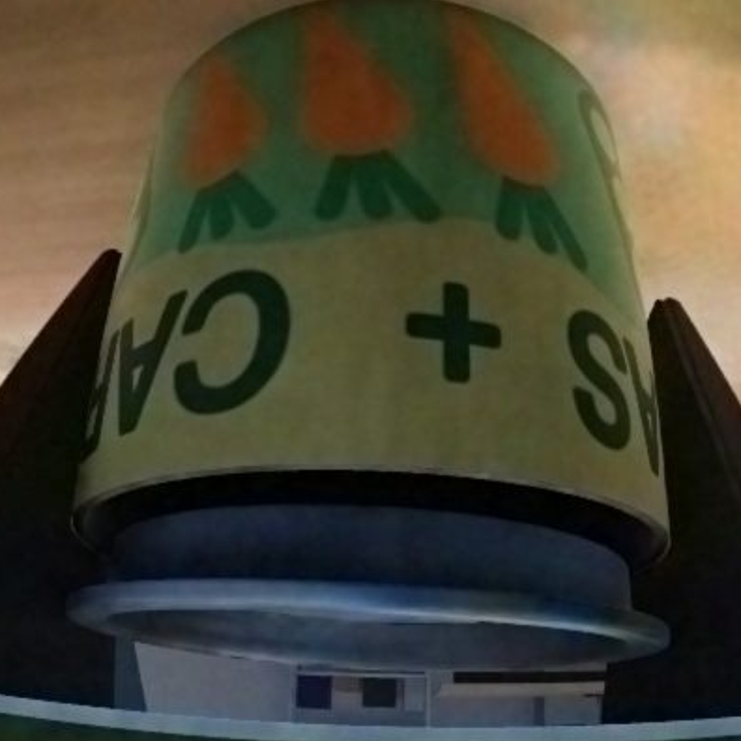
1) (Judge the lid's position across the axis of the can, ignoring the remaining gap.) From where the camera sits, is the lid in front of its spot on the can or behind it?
behind
